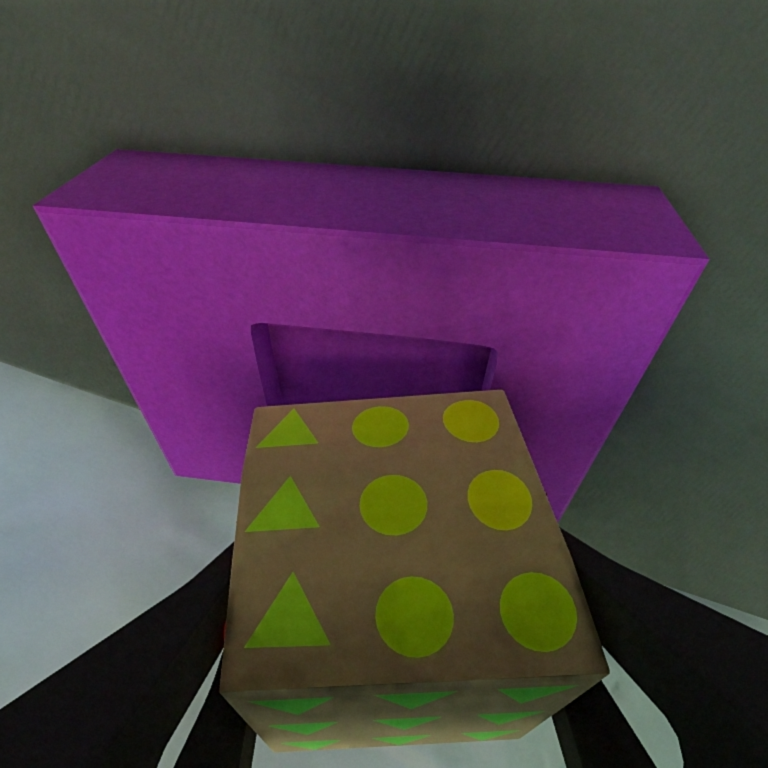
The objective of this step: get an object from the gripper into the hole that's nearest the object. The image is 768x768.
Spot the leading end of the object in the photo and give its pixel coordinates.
(386, 469)

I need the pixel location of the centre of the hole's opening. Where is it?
(371, 417)

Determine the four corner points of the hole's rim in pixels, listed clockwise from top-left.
(246, 321), (501, 345), (464, 488), (281, 467)

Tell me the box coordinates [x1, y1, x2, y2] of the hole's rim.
[246, 321, 501, 488]

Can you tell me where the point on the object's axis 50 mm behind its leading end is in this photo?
(399, 685)

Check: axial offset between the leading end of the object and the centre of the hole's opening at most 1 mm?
no

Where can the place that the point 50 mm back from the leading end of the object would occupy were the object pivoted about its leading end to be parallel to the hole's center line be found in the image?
(354, 683)

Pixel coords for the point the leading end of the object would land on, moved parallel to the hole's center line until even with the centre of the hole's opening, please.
(392, 424)

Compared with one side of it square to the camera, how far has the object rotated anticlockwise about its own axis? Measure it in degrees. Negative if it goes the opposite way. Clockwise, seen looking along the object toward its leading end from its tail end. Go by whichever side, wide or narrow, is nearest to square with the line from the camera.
+1

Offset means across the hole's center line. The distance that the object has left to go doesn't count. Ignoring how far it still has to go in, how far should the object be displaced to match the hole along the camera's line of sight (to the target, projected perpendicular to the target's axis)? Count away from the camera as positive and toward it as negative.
-2 mm

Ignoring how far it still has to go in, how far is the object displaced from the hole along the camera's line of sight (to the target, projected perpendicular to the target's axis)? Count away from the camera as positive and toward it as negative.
+2 mm

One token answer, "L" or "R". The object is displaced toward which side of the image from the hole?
R

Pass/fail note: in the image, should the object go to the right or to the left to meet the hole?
To the left

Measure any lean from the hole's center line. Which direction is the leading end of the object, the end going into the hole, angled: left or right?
left

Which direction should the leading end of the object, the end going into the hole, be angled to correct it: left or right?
right

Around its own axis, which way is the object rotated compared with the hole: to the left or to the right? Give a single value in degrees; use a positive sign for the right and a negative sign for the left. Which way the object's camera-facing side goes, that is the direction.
-4
